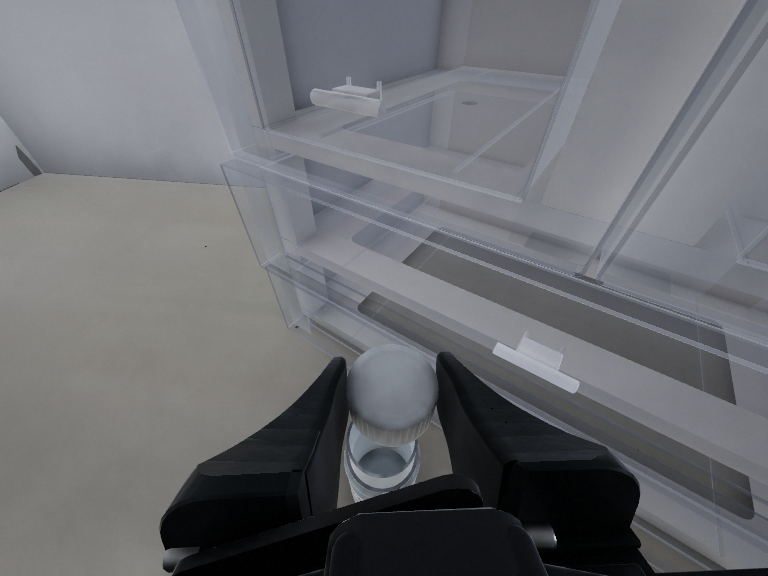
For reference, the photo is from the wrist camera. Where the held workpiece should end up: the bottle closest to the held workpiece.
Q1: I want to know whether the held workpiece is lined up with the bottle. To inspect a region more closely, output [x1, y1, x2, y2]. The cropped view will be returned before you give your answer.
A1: [290, 330, 470, 510]
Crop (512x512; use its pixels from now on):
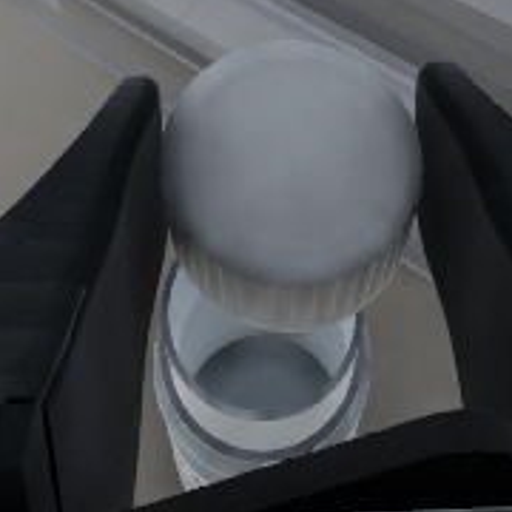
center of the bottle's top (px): (262, 304)
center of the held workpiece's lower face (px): (288, 206)
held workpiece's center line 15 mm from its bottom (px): (290, 157)
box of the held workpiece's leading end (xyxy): [168, 100, 408, 334]
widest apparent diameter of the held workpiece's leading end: 240 px
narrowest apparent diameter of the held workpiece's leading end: 233 px
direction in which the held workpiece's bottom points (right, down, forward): [0.00, 0.71, 0.70]
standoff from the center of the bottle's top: 12.6 mm
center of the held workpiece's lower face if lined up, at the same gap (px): (262, 271)
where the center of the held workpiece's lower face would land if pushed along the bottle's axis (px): (286, 242)
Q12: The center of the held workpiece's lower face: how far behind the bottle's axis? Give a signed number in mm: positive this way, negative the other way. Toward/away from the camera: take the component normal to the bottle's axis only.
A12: 9.7
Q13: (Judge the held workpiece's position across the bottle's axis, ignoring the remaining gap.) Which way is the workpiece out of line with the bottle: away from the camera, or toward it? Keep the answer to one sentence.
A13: It is out of line away from the camera.
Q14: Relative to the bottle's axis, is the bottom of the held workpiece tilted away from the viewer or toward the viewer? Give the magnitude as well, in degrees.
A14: away, 1°
